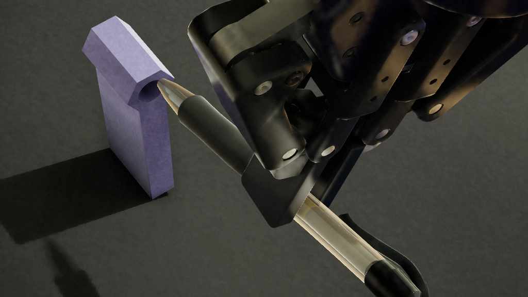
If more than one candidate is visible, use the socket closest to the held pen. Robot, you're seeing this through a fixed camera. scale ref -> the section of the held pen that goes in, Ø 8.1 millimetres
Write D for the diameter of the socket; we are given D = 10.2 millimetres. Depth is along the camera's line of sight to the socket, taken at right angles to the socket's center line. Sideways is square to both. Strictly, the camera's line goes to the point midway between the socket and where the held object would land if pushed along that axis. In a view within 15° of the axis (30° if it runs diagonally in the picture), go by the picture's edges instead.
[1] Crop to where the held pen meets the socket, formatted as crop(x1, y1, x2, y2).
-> crop(120, 50, 250, 180)
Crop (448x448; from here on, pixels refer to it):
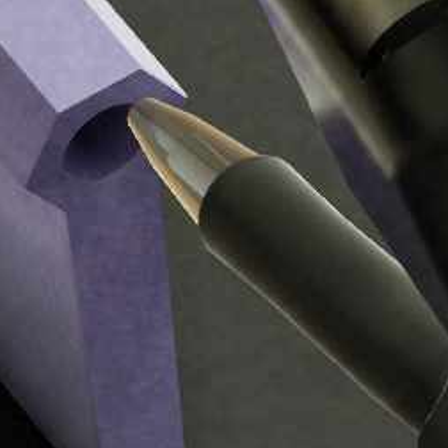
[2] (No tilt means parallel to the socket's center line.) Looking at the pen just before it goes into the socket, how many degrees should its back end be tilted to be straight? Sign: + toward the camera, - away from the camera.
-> -7.3°
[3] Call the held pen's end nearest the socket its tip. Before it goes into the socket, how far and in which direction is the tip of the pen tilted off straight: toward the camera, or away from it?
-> 7.3° away from the camera
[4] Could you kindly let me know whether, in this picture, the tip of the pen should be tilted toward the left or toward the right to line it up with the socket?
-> The tip should be tilted toward the right.
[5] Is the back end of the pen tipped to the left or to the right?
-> right
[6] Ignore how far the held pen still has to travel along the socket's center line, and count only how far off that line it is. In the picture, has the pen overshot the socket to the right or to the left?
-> It has overshot to the right.
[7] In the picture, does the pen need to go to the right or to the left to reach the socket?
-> It needs to go to the left.
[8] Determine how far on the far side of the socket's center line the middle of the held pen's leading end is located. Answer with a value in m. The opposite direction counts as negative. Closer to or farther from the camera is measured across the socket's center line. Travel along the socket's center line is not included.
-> -0.002
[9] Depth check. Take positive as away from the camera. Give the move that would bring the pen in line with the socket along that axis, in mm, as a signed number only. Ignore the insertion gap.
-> +2
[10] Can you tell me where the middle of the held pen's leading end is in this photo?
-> (142, 113)
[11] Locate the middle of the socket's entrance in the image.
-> (106, 142)
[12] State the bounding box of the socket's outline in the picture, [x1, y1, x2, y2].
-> [62, 103, 149, 182]
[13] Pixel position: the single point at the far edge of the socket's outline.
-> (124, 164)
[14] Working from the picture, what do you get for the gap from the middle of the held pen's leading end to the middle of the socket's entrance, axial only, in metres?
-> 0.001 m
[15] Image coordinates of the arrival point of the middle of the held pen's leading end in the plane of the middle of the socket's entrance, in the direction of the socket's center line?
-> (136, 106)
